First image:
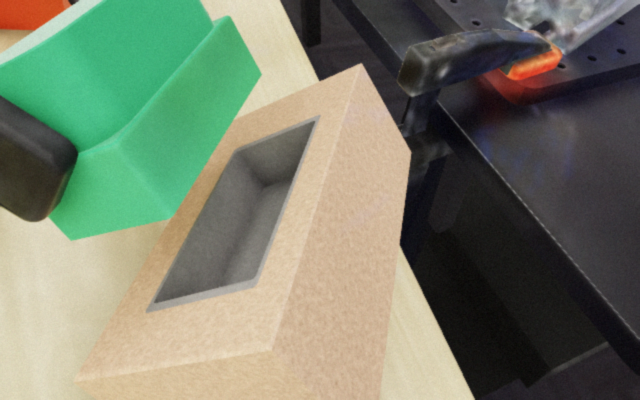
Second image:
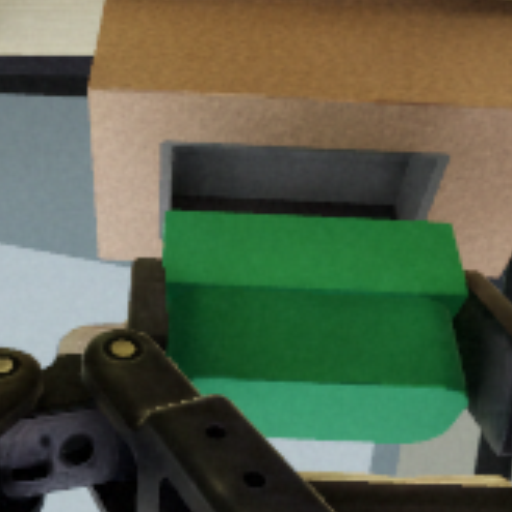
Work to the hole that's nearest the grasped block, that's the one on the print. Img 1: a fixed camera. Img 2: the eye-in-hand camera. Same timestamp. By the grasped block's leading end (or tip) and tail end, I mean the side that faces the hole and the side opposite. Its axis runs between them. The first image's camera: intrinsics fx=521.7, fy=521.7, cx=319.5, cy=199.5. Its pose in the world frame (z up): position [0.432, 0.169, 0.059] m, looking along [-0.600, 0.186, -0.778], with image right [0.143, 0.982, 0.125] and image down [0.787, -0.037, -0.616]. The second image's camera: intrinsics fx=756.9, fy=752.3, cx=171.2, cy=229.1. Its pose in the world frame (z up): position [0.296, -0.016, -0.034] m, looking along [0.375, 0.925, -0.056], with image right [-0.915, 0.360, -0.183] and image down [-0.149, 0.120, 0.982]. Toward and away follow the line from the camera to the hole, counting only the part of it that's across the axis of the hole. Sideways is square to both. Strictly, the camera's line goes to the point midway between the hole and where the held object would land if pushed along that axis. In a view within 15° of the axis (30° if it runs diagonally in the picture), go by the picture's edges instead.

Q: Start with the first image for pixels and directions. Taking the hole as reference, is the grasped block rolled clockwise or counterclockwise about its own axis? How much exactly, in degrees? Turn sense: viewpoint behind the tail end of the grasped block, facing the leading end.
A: 0°

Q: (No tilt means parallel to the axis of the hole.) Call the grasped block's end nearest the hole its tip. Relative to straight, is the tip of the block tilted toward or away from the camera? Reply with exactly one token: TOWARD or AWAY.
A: AWAY

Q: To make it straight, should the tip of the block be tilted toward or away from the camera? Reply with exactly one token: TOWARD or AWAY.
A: TOWARD

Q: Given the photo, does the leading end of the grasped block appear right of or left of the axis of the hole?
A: Left

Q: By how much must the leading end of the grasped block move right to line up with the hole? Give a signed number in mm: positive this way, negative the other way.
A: 4

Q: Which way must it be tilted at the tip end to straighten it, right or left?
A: right

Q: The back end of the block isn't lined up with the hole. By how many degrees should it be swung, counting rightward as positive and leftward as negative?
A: -5°

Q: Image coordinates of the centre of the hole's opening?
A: (243, 202)

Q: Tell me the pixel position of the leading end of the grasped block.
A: (177, 147)

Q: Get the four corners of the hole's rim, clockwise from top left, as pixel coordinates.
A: (235, 152), (316, 119), (254, 278), (152, 304)

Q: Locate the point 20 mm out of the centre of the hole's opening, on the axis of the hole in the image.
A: (199, 148)

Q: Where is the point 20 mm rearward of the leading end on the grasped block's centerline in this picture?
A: (130, 81)

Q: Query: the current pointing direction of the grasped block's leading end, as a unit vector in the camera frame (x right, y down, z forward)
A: [0.41, 0.74, 0.53]

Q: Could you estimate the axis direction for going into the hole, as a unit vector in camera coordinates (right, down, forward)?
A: [0.50, 0.71, 0.50]

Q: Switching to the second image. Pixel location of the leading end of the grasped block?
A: (297, 257)

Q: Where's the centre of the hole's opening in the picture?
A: (295, 199)

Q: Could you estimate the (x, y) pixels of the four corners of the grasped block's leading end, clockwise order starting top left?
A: (164, 209), (453, 222), (412, 298), (161, 287)

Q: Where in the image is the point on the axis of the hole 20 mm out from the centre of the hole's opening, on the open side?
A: (301, 257)

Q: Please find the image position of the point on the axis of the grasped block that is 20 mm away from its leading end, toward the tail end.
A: (303, 332)

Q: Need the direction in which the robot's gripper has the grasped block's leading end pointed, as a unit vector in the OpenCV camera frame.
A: [0.03, -0.79, 0.61]

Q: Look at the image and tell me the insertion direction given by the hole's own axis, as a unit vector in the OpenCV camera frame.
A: [0.04, -0.73, 0.69]

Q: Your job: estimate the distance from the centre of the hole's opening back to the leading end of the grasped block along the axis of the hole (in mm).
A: 23 mm

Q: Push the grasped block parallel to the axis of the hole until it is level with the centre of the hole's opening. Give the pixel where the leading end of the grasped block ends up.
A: (290, 188)

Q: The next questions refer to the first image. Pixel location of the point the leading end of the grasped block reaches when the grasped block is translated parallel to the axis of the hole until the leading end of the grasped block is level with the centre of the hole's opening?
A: (230, 209)

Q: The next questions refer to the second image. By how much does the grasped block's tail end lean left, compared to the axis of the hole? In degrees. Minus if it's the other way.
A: 1
